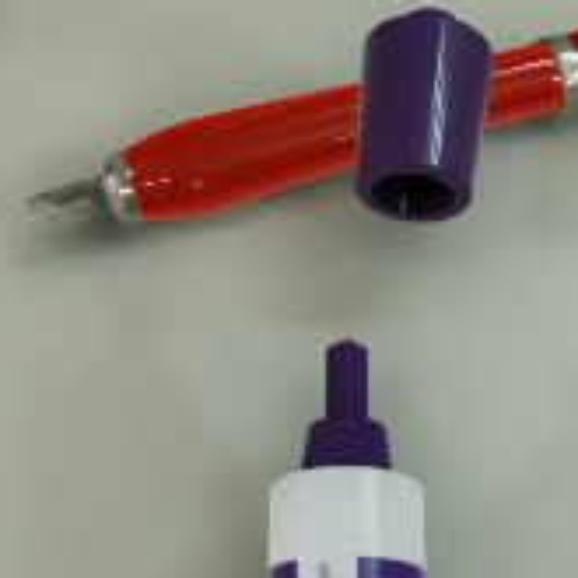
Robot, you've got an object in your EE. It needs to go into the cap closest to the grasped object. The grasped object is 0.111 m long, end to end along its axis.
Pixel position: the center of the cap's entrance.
(412, 195)
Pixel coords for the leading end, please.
(347, 336)
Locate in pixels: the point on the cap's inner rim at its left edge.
(370, 190)
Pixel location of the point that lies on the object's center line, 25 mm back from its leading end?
(346, 541)
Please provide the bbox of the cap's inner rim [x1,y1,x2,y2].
[370, 173, 455, 216]
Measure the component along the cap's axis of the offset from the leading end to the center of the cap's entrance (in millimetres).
22 mm
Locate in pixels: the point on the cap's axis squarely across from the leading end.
(395, 351)
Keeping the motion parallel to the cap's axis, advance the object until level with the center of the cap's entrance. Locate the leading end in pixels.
(368, 178)
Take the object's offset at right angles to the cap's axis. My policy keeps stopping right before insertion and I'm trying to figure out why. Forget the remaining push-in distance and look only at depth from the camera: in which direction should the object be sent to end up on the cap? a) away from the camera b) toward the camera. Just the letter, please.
a
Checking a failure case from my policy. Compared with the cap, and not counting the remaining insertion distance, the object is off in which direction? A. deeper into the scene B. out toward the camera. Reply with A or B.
B
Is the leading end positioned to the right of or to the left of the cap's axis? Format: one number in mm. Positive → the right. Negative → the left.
-6
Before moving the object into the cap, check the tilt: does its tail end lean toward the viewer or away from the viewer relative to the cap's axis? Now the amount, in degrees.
Toward, 6 degrees
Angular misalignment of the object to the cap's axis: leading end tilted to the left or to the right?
Left
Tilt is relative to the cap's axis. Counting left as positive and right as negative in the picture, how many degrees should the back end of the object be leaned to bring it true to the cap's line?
7°
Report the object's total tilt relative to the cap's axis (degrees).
9 degrees
